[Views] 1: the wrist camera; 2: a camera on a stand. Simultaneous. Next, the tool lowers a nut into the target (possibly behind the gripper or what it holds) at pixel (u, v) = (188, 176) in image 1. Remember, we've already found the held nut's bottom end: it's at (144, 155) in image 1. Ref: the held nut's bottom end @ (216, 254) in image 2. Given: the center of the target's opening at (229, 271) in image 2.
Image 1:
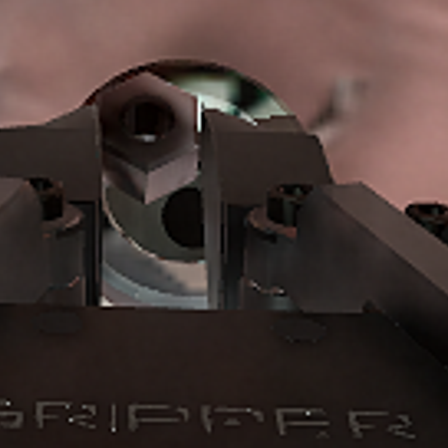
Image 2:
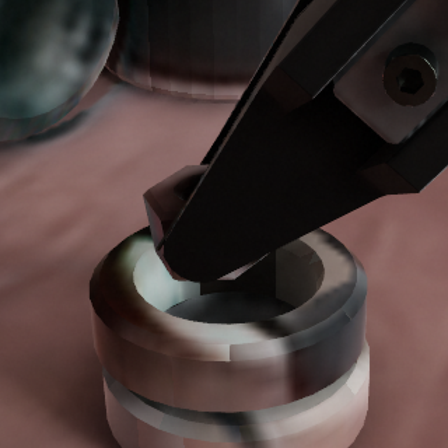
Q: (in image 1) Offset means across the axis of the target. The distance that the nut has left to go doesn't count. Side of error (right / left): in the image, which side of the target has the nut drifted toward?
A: Left
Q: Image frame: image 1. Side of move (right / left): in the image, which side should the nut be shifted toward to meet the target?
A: Right
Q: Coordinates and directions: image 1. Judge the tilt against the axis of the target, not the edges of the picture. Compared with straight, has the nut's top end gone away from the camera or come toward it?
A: Away
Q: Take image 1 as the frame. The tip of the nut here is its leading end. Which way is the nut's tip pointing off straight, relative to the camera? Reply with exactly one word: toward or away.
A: toward
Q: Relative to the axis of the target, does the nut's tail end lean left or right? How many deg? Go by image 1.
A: left, 1°
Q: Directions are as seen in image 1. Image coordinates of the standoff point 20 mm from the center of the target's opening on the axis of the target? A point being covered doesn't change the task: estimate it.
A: (196, 120)
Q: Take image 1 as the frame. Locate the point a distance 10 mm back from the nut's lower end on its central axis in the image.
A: (146, 118)
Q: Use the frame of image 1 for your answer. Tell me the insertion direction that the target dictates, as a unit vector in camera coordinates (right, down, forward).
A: [0.03, 0.52, 0.86]
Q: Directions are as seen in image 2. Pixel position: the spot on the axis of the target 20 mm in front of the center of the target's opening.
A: (226, 138)
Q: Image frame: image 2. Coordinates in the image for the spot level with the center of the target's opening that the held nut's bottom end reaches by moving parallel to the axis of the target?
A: (217, 296)
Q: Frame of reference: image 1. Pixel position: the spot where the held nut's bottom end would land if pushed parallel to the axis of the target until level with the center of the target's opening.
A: (143, 172)
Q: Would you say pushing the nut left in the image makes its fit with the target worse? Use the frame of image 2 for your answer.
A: Yes
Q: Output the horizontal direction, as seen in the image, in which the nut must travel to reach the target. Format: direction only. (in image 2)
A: right
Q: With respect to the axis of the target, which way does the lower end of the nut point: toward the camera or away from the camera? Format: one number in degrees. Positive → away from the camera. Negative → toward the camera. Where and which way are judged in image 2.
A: -1
